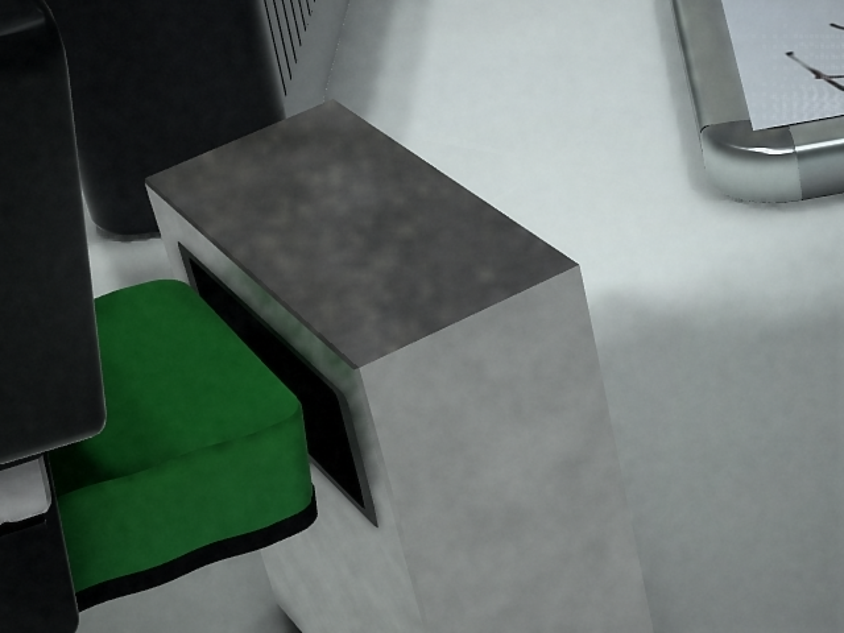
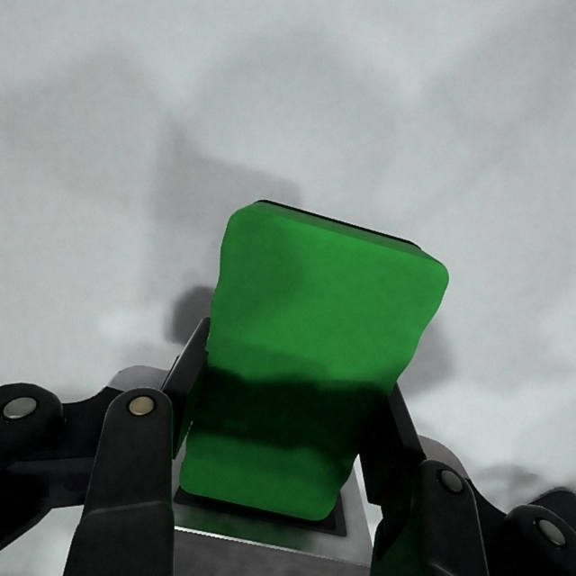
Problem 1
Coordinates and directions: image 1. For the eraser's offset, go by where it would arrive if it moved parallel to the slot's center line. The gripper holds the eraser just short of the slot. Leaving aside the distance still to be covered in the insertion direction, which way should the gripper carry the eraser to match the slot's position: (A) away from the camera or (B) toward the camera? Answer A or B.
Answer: A

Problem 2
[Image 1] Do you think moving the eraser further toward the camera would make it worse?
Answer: Yes

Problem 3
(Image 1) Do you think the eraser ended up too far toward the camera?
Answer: Yes

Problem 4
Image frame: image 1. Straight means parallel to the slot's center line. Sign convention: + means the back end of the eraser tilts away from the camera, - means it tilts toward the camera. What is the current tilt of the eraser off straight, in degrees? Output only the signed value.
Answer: -2

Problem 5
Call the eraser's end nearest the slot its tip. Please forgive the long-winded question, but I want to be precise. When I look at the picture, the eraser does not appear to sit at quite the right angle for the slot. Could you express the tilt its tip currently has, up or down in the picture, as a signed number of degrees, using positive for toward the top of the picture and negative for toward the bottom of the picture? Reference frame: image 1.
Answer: -6°
